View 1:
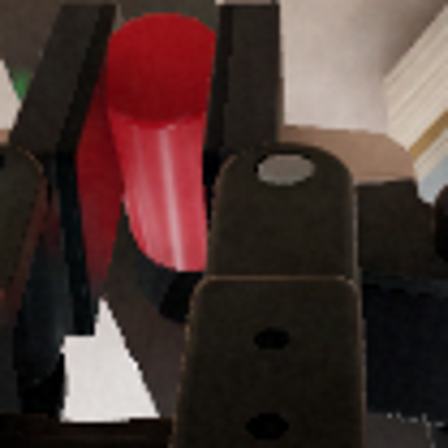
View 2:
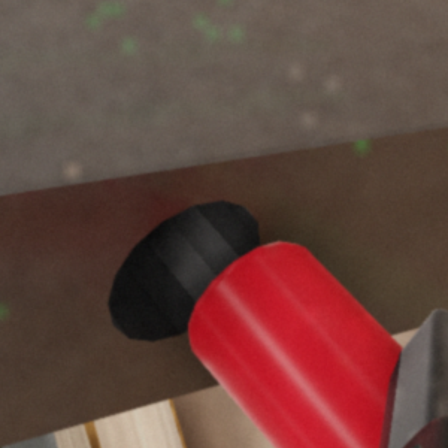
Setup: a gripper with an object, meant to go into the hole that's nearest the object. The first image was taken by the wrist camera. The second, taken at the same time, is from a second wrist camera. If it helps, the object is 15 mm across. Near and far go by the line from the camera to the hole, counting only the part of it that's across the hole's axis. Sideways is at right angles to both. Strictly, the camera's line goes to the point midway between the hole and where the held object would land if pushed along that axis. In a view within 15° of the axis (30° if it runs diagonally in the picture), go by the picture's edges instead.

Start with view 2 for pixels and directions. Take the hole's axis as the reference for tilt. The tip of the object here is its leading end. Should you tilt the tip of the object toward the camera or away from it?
away

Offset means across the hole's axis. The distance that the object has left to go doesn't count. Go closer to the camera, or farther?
Closer.

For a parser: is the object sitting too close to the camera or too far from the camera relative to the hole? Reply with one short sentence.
It is too far from the camera.

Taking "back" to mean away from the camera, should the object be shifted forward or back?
forward

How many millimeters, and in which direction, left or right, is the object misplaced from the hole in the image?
3.0 mm, right
